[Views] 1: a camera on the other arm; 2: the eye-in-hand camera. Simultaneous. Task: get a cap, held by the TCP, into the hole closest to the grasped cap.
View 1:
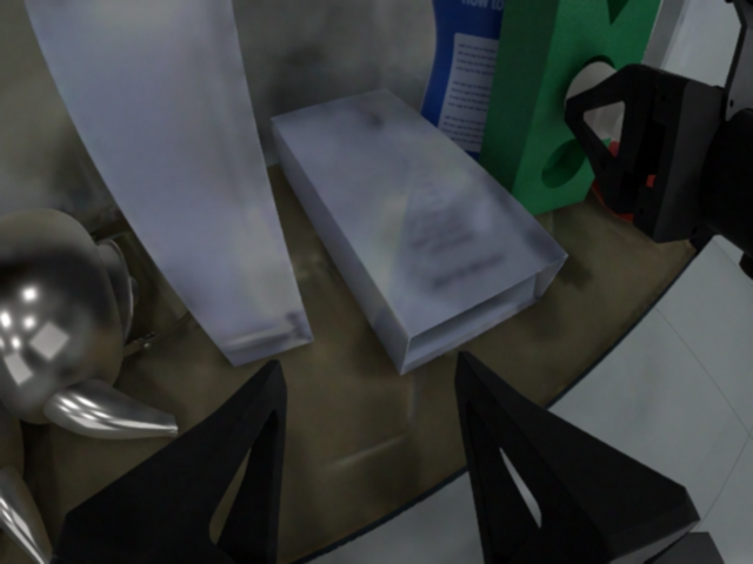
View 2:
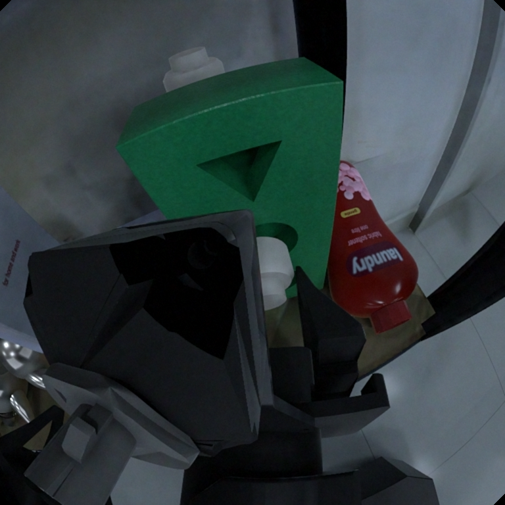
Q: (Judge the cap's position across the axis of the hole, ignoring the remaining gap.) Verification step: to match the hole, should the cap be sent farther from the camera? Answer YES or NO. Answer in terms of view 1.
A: YES
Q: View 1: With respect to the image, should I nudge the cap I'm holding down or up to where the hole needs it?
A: up
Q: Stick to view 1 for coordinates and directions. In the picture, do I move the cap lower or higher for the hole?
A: Move it higher in the picture.
